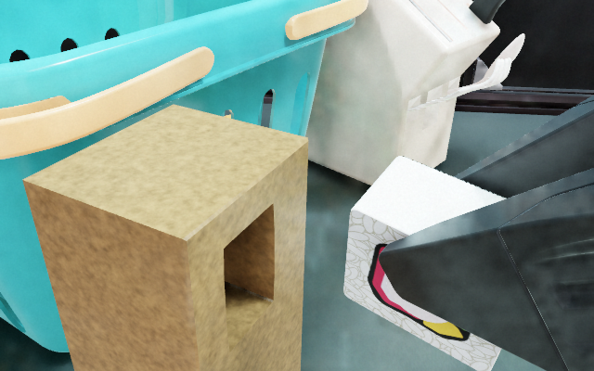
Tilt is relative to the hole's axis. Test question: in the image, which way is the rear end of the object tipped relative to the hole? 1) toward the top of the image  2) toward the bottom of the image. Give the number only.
2

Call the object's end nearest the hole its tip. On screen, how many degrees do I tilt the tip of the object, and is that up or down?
9°, down

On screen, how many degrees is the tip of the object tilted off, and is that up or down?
9°, up

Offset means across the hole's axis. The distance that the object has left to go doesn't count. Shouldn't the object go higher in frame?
No
